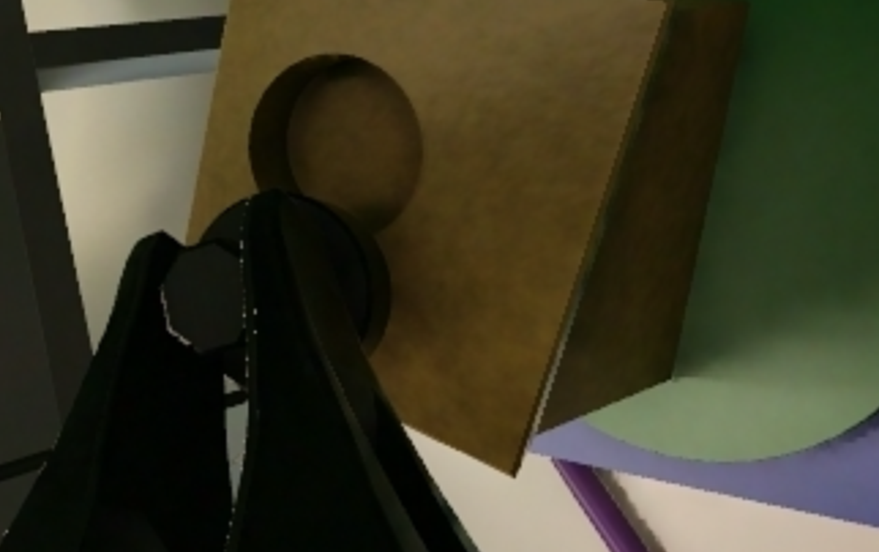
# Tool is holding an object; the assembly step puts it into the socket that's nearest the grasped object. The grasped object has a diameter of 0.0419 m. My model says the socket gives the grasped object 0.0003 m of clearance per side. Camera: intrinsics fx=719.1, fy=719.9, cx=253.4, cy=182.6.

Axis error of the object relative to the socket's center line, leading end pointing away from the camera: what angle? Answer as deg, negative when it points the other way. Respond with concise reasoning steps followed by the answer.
If it were straight, the object would be seen about 31° from end-on
It's seen about 22° from end-on
Its tail end leans 31 - 22 = 9° towards the camera, so its leading end points away from the camera
Answer: 9
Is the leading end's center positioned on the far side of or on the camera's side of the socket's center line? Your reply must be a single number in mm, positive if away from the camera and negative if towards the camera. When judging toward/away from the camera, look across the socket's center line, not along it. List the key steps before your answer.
Leading end at (300, 291), socket at (329, 149)
Gap along the axis ≈ 6.4 mm
Pushed straight in, it lands at (313, 285)
Its miss has a component of 60.0 px away from the camera
Scale that way ≈ 3.9 px/mm
Offset = 60.0 / 3.9 = 15.4 mm
Answer: 15.4
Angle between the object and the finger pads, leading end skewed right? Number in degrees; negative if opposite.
0
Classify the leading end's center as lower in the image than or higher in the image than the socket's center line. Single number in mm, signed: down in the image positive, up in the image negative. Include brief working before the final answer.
Leading end at (300, 291), socket at (329, 149)
Gap along the axis ≈ 6.4 mm
Pushed straight in, it lands at (313, 285)
Its miss has a component of 122.6 px down in the image
Scale that way ≈ 4.4 px/mm
Offset = 122.6 / 4.4 = 27.9 mm
Answer: 27.9
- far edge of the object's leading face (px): (220, 313)
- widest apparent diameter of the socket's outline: 191 px
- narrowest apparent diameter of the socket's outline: 172 px
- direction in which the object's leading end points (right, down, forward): [0.43, 0.11, 0.90]
